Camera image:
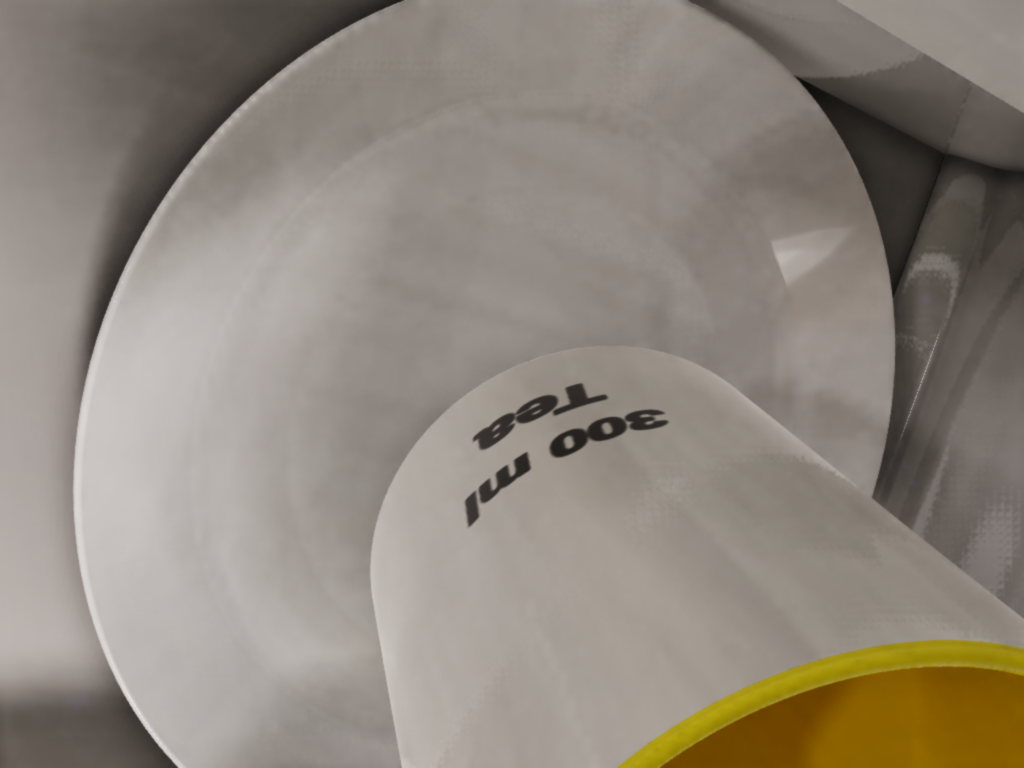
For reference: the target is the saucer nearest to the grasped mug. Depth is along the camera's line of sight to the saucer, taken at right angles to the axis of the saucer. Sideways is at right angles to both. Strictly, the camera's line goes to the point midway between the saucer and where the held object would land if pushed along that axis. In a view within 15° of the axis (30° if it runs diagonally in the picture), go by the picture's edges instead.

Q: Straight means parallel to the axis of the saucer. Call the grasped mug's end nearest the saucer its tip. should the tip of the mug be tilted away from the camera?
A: no
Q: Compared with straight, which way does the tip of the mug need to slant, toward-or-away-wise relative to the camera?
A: Toward the camera
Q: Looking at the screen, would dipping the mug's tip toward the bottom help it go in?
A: Yes
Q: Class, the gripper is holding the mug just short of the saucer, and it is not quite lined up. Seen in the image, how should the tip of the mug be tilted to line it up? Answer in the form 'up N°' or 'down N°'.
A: down 12°
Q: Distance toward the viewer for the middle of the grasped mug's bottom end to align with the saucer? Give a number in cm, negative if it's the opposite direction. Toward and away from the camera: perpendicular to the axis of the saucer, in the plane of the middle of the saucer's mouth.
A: -0.34
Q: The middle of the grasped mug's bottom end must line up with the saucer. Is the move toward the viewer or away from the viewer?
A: Away
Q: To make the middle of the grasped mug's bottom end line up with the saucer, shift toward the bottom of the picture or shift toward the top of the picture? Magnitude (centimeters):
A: Up, 1.26 cm
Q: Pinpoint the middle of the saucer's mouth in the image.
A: (563, 455)
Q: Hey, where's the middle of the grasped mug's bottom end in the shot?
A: (586, 548)
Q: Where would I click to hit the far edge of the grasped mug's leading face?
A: (727, 648)
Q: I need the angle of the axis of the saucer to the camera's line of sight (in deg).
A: 36 degrees
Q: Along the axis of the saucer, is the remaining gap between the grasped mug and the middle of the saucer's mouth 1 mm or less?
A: No
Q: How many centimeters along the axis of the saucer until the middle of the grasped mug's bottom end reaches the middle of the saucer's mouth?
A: 2.66 cm
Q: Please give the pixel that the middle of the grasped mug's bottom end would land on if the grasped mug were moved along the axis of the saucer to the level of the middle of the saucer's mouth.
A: (518, 499)
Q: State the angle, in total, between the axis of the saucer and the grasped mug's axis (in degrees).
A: 15 degrees
